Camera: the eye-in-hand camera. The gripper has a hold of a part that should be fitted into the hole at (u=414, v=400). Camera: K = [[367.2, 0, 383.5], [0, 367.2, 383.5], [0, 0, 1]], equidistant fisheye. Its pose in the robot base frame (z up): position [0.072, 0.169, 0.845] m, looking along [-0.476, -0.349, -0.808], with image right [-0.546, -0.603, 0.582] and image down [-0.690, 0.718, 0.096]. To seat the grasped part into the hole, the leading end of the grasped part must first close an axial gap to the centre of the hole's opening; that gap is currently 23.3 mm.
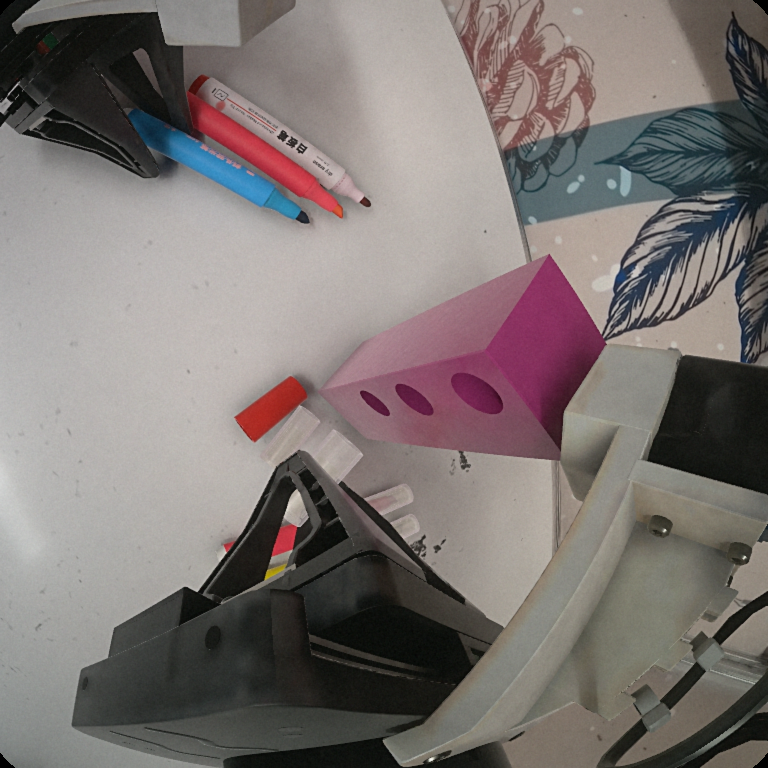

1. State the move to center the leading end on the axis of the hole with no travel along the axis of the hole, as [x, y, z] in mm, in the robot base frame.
[2.3, 0.0, 19.4]
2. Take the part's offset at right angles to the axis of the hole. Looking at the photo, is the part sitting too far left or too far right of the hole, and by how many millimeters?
Too far left, 8.9 mm
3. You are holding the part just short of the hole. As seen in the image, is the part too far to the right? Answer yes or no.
No
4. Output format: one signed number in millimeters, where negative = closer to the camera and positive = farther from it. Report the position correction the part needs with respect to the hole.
-17.4
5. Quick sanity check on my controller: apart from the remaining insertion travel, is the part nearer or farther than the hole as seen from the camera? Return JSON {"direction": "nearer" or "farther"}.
{"direction": "farther"}
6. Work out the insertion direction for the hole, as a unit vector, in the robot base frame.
[0.00, -1.00, 0.00]
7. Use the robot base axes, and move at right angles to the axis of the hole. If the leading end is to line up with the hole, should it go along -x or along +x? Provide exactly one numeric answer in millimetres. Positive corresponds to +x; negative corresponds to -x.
2.3
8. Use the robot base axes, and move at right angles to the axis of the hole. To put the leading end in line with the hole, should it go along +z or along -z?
+z
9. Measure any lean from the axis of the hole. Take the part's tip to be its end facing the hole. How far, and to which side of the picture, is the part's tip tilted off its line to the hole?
2° to the right
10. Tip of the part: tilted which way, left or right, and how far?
2° to the right
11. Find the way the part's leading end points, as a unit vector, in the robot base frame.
[0.02, -1.00, 0.08]
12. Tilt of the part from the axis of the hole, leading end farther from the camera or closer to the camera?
Closer
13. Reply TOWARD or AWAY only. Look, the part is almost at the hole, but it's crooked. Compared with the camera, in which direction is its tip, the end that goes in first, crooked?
TOWARD
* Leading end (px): [348, 442]
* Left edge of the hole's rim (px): [395, 385]
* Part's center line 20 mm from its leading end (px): [313, 482]
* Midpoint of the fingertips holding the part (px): [308, 476]
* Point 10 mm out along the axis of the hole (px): [397, 421]
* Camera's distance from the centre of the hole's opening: 12.9 cm
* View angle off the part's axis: 84°
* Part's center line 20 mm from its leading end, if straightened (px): [314, 483]
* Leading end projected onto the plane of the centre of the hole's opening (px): [385, 397]
